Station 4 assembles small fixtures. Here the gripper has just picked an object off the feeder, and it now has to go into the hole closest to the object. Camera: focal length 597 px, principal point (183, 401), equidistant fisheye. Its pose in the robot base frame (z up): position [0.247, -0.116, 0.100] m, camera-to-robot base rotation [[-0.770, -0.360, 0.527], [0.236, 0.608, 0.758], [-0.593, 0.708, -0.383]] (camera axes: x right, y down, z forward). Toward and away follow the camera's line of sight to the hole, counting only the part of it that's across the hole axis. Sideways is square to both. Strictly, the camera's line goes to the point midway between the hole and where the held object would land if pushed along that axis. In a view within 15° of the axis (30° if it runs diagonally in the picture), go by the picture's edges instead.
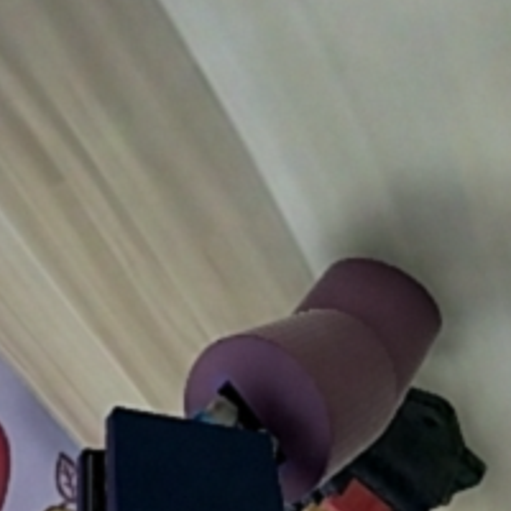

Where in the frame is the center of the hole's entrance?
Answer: (251, 424)
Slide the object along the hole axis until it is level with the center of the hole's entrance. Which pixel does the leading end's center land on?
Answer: (257, 414)
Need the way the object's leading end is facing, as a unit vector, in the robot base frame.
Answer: [0.21, 0.23, -0.95]
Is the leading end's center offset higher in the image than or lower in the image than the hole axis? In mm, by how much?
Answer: 1.1 mm higher
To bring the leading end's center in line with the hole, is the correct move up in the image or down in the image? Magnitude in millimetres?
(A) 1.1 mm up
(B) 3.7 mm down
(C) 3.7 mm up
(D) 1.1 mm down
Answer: D
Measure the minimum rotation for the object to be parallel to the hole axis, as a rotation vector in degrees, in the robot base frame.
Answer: [17, 12, 7]
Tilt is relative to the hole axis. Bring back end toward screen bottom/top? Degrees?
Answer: Toward screen top, 22°
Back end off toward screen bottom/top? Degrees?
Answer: Toward screen bottom, 22°
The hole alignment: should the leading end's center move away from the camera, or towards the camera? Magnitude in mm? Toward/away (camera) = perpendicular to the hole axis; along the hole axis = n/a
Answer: 2.3 mm away
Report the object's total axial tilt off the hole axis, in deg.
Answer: 22
